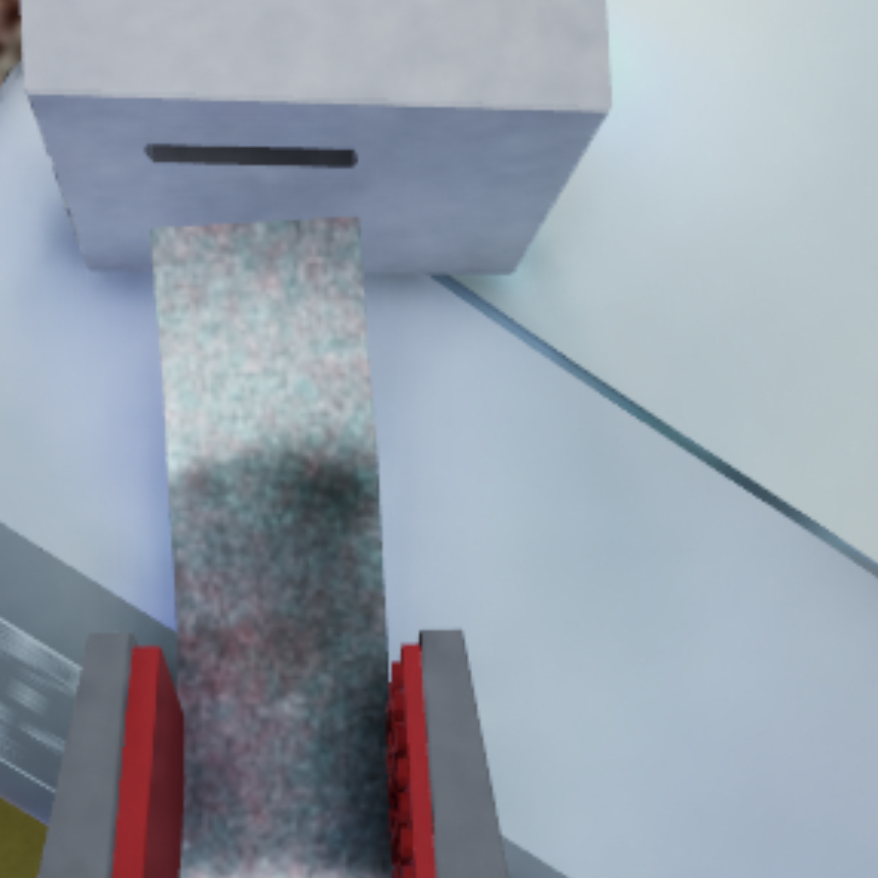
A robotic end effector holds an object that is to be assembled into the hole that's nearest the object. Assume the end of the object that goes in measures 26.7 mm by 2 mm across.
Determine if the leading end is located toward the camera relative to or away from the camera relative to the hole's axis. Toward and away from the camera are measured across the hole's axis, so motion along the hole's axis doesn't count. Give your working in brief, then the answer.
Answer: Leading end at (254, 222), hole at (252, 156)
Gap along the axis ≈ 14.1 mm
Pushed straight in, it lands at (249, 112)
Its miss has a component of 43.8 px toward the camera
Scale that way ≈ 4.76 px/mm
Offset = 43.8 / 4.76 = 9.2 mm
Answer: toward
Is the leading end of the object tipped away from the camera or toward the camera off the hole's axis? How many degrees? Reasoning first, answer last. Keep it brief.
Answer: If it were straight, the object would be seen about 62° from end-on
It's seen about 62° from end-on
Its rear end leans 62 - 62 = 0°
Answer: 0°
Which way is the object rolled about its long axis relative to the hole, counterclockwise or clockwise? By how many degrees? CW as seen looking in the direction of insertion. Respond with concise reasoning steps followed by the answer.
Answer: Across its leading end, its midline runs from (154, 225) to (355, 218)
Matched to the hole, that would run from (152, 220) to (354, 224)
So it's rolled about 6° counterclockwise
Answer: 6° counterclockwise
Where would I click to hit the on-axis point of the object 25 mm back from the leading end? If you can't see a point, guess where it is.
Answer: (263, 418)
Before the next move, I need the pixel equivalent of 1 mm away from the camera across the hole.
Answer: 4.4
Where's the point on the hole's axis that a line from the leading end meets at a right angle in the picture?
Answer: (257, 258)
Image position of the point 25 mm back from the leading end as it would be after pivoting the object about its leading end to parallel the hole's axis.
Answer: (264, 418)
